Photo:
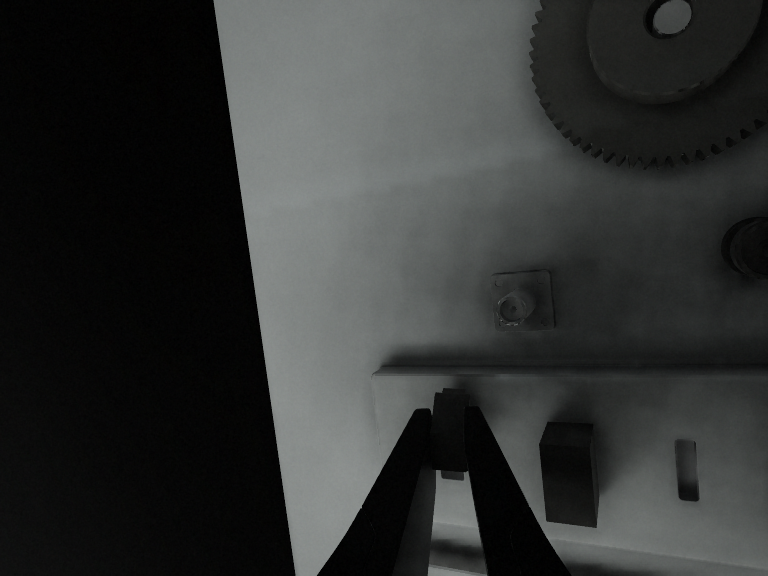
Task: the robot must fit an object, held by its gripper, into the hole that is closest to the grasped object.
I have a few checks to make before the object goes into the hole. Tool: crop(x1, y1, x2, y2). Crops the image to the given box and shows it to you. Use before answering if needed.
crop(320, 290, 570, 540)
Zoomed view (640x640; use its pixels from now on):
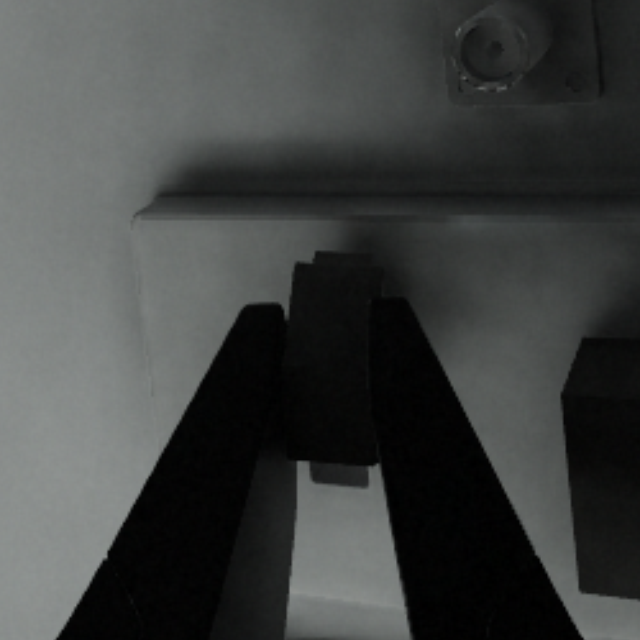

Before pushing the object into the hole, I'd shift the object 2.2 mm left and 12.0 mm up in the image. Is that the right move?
Not yet. That move goes the wrong way. Swing the object's rear end 14° left and 3° down in the image, pivoting on its leading end. Turn it 6° counterclockwise, as seen from its rear end. Shift the object 2.2 mm left and 12.0 mm down in the image. Then push it straight in.

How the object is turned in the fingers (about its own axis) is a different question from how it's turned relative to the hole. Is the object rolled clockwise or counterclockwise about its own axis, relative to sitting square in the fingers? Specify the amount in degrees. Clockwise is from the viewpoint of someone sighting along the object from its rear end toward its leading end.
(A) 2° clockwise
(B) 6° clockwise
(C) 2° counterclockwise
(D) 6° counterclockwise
B
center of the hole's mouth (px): [331, 409]
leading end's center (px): [343, 328]
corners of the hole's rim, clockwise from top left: [293, 331], [352, 334], [369, 488], [311, 482]
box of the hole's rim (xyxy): [293, 331, 369, 488]
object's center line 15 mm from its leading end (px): [335, 376]
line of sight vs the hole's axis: 31°
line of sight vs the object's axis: 20°
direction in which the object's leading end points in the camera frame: [0.19, -0.09, 0.98]
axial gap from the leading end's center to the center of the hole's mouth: 3.0 mm
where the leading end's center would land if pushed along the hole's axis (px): [350, 319]
